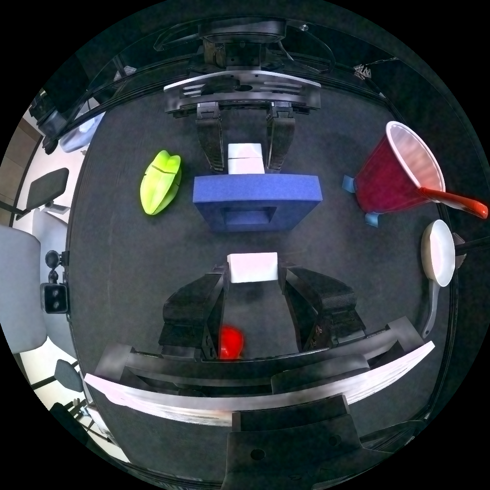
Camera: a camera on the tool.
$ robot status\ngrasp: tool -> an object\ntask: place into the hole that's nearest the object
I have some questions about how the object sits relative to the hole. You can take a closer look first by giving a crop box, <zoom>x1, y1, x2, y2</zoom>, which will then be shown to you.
<zoom>190, 190, 310, 310</zoom>
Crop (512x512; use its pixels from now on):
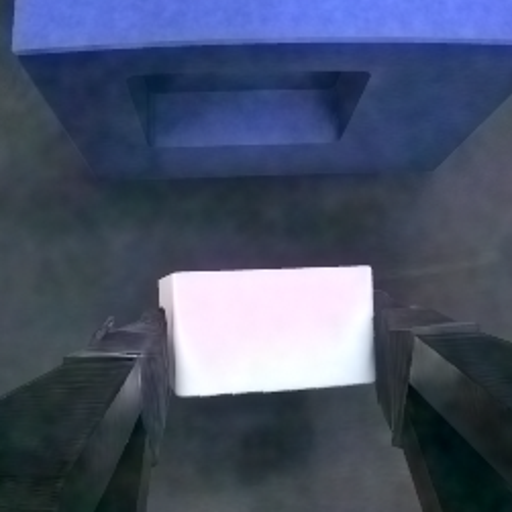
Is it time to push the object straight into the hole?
No. Swing the object's tail end 5° closer to the camera, pivoting on its leading end. Twist it 8° counterclockwise, as seen from its tail end. Shift the object 8.6 mm closer to the camera. Then push it straight in.
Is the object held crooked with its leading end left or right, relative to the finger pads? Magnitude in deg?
0°
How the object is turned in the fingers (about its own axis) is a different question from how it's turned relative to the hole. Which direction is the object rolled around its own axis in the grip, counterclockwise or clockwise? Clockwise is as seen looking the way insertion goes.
Clockwise
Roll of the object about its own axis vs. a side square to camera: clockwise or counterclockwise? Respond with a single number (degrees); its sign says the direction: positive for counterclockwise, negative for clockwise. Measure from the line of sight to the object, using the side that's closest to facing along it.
-11
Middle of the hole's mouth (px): (246, 113)
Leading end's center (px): (256, 273)
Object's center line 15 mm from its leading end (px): (259, 348)
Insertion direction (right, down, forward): [-0.04, -0.98, 0.17]
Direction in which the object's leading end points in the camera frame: [-0.04, -1.00, 0.09]
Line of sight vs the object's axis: 88°
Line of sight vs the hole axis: 71°
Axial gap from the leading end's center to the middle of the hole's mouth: 30.5 mm
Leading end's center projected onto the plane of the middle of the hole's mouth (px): (250, 126)
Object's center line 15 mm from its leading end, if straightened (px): (259, 348)
